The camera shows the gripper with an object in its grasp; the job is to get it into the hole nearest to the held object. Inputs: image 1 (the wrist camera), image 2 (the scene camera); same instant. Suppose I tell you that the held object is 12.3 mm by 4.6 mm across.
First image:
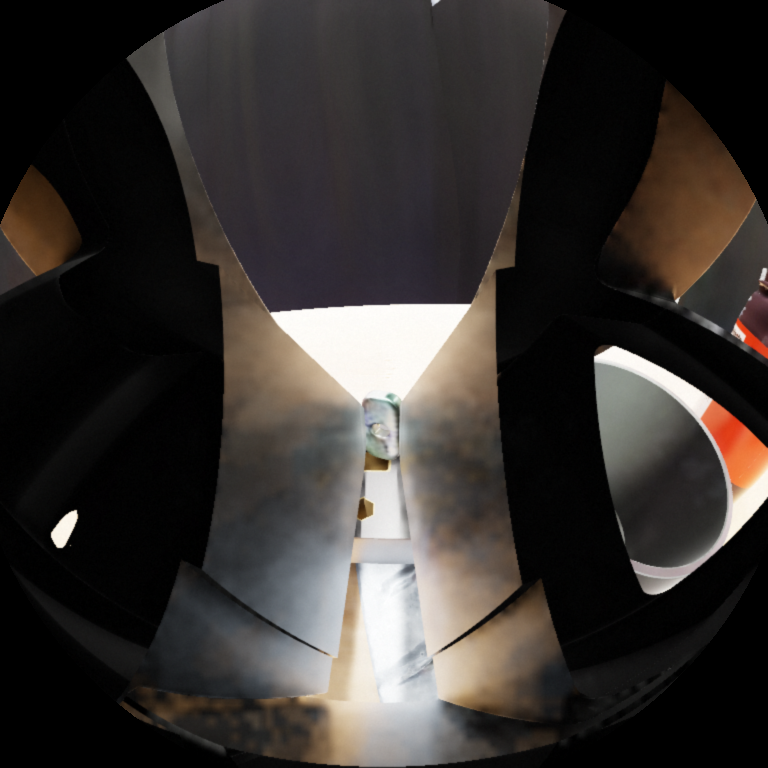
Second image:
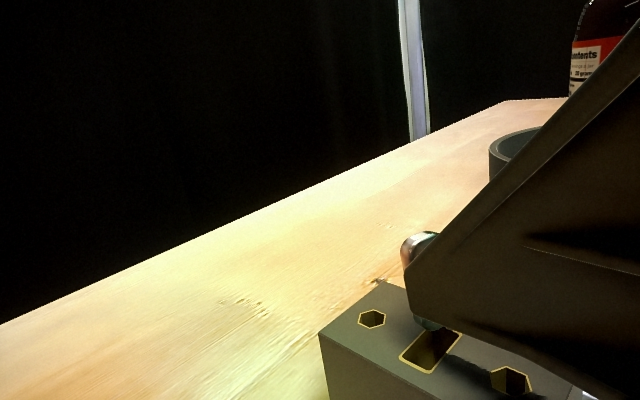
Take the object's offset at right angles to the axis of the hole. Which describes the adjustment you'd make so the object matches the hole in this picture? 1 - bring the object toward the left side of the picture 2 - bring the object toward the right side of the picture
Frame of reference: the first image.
1
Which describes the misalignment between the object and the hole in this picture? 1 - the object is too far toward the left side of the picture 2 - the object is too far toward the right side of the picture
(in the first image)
2
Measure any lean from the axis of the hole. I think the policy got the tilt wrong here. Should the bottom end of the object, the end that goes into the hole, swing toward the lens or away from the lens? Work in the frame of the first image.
away
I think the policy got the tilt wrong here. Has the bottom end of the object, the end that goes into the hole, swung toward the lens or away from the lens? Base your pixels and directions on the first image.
toward
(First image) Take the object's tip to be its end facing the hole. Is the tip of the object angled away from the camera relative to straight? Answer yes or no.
no
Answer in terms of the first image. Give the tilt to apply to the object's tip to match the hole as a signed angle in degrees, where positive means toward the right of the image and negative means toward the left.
+2°
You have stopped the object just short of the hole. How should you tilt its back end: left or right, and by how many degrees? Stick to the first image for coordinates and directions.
Left, 2°
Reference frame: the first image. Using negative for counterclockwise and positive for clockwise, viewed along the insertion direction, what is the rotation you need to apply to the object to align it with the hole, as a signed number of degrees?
-19°
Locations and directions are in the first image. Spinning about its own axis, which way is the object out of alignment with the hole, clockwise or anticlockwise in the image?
It's out clockwise.
